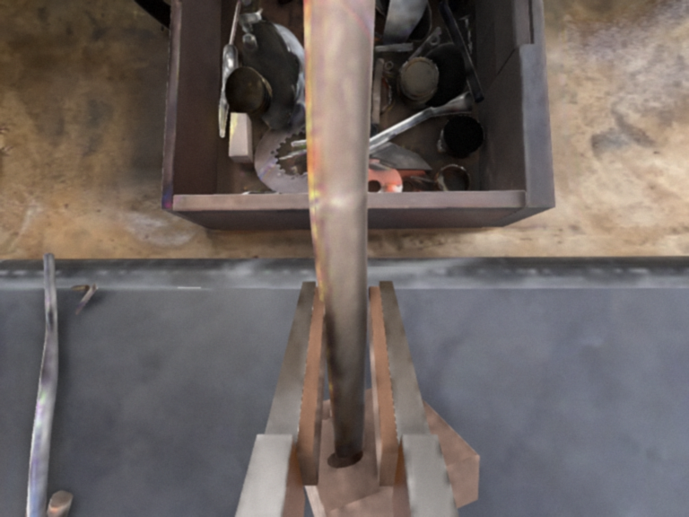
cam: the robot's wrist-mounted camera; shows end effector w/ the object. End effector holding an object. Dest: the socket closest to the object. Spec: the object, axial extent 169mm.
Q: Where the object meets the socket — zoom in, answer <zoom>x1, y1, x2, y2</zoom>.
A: <zoom>280, 330, 420, 470</zoom>
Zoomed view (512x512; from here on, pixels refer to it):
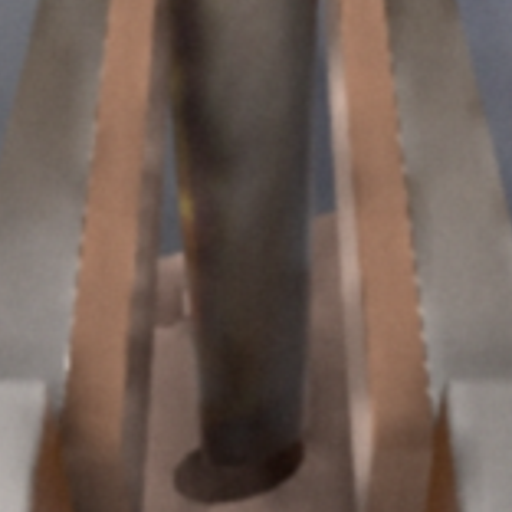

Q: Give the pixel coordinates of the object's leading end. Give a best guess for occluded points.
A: (254, 444)

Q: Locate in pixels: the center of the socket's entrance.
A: (239, 465)

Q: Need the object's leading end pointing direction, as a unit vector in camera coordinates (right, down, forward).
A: [0.02, 0.92, 0.40]

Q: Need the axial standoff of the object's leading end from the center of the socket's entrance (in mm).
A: 3

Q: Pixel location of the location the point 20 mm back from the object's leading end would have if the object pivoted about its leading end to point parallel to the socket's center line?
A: (245, 260)

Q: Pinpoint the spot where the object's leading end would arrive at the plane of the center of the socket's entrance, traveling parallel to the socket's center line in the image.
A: (256, 468)

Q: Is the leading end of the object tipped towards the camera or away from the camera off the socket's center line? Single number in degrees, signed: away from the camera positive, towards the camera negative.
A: 11

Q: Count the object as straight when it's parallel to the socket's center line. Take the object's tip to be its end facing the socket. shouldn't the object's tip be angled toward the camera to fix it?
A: yes

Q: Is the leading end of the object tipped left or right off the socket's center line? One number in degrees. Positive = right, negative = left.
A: -1
